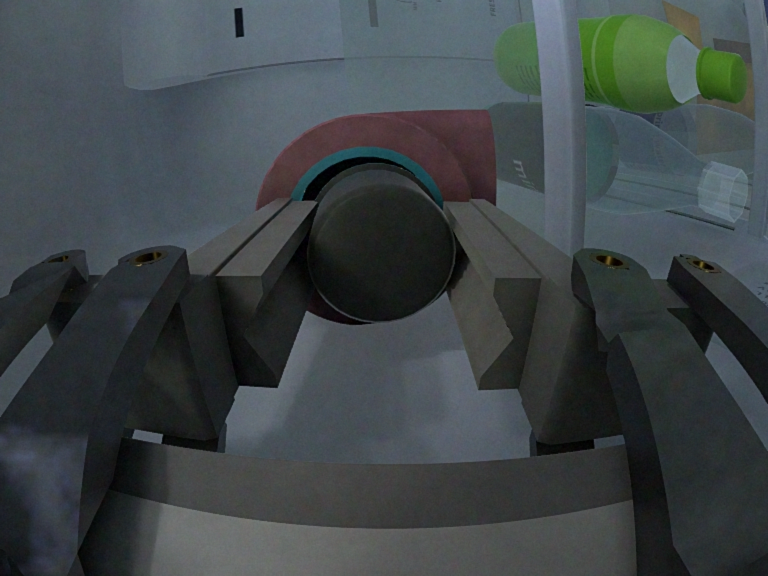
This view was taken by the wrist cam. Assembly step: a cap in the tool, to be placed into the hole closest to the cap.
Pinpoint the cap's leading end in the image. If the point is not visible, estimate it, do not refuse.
[374, 228]
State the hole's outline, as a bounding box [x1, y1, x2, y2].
[294, 156, 437, 293]
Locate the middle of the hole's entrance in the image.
[366, 228]
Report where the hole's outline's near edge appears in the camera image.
[353, 157]
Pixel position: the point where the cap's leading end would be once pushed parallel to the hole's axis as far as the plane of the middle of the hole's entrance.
[374, 227]
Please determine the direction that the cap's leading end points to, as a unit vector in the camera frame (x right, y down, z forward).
[-0.09, -0.42, 0.90]
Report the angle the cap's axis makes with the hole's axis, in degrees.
1°
